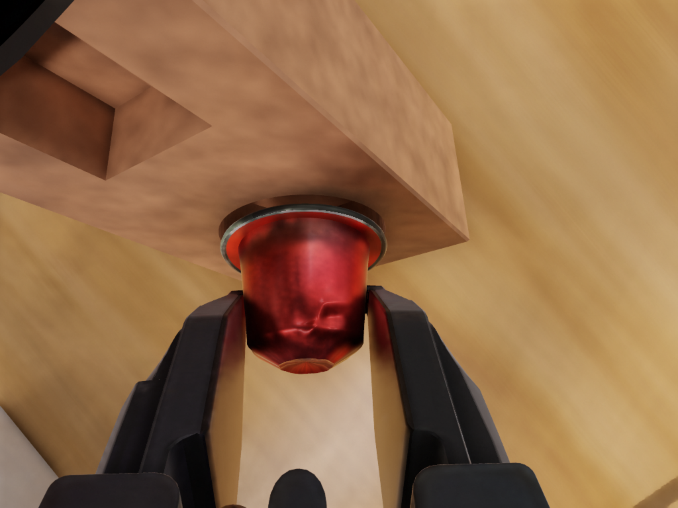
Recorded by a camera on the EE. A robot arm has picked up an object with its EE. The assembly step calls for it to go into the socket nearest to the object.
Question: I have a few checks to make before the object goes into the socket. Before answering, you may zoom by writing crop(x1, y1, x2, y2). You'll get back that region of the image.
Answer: crop(170, 140, 450, 420)
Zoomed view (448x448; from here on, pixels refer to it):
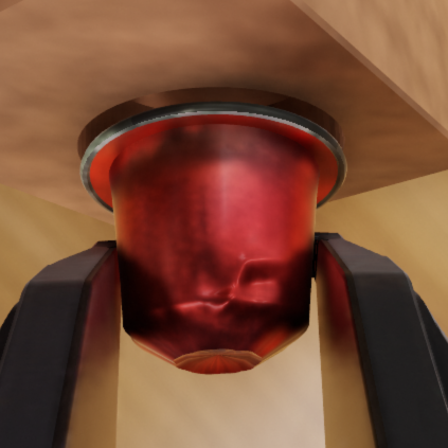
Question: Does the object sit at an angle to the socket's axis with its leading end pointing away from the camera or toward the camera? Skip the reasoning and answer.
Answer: Away
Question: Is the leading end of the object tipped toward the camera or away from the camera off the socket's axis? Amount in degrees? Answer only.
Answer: Away, 5.6°
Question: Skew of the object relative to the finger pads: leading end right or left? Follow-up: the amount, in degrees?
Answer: Left, 0.7°
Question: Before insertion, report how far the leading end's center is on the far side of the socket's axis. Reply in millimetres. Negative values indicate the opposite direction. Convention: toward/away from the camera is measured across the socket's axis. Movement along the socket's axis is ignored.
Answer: -3
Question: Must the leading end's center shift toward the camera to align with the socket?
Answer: No
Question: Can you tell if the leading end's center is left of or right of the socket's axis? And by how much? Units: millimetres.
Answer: 0 mm
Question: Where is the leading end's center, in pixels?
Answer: (214,171)
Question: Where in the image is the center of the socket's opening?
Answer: (212,151)
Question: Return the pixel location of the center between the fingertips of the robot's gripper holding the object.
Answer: (218,254)
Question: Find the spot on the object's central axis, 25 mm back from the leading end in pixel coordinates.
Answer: (217,342)
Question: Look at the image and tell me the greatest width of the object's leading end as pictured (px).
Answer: 266 px
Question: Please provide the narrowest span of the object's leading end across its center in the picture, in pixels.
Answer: 129 px
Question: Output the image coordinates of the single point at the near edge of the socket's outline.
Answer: (210,87)
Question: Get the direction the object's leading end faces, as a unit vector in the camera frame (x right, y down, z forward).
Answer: [-0.05, -0.88, 0.47]
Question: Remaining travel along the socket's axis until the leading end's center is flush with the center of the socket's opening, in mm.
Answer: 5 mm
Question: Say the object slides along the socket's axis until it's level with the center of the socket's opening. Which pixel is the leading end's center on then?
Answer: (214,141)
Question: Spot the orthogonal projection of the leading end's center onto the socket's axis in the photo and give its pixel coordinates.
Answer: (213,180)
